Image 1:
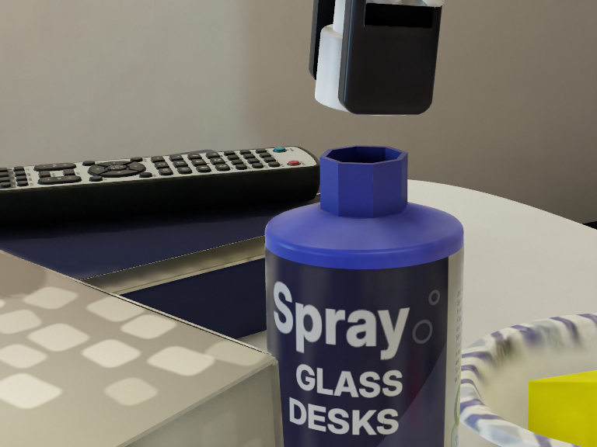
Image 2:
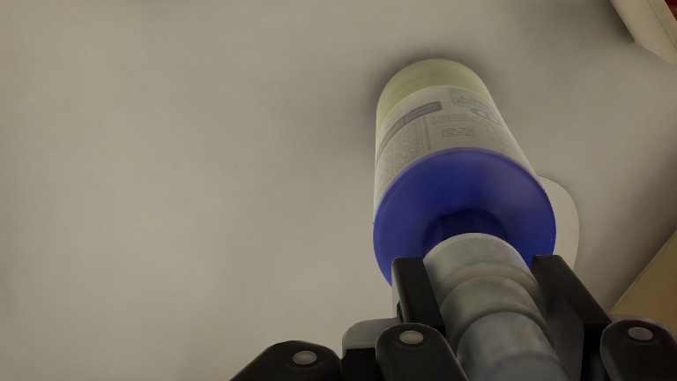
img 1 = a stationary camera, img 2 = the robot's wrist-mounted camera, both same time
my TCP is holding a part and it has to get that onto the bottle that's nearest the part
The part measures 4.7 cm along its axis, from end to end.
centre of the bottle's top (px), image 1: (363, 154)
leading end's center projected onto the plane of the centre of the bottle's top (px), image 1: (370, 152)
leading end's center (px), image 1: (369, 103)
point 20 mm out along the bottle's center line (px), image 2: (480, 311)

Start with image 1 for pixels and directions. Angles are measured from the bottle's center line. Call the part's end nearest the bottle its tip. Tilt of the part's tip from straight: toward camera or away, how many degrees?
Away, 2°

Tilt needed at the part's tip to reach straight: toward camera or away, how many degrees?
Toward, 2°
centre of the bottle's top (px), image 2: (470, 269)
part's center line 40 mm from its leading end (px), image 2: (511, 374)

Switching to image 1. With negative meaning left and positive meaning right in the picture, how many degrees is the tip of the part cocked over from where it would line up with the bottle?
-7°

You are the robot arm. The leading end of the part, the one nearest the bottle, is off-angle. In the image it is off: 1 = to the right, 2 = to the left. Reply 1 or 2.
2
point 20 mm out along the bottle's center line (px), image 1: (362, 75)
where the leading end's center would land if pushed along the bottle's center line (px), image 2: (465, 262)

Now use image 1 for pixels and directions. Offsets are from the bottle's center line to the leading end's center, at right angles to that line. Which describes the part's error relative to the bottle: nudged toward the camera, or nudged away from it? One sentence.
It's nudged away from the camera.

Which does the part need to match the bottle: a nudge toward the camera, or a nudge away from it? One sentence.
It needs a nudge toward the camera.
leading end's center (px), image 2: (470, 287)

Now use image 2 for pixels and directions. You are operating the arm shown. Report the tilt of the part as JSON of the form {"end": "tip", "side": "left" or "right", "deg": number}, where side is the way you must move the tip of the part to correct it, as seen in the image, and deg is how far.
{"end": "tip", "side": "right", "deg": 5}

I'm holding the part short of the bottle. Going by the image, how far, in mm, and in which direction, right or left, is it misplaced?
1 mm, left

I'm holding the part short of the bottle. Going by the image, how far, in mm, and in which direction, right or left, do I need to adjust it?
1 mm, right

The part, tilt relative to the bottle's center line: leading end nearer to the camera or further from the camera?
further

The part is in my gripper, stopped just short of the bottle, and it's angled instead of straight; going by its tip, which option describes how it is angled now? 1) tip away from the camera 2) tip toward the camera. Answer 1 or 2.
1
